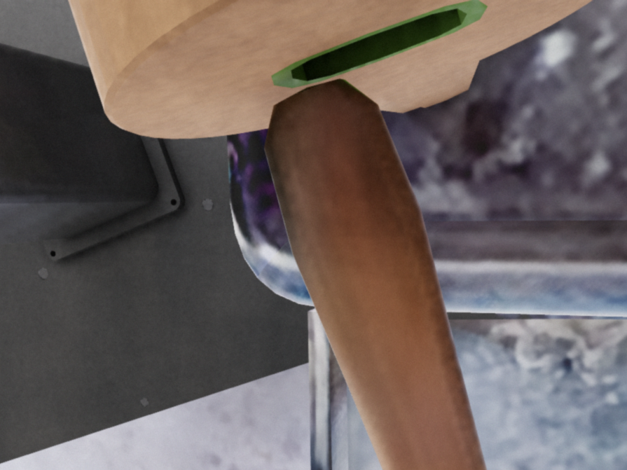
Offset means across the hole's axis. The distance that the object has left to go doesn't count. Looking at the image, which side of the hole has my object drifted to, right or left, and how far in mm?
Left, 11.2 mm
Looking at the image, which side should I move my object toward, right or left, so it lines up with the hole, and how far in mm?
Right, 11.2 mm
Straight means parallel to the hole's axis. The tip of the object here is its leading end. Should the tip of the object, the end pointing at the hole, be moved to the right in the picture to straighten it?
Yes
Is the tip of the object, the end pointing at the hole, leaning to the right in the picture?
No
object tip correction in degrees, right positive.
2
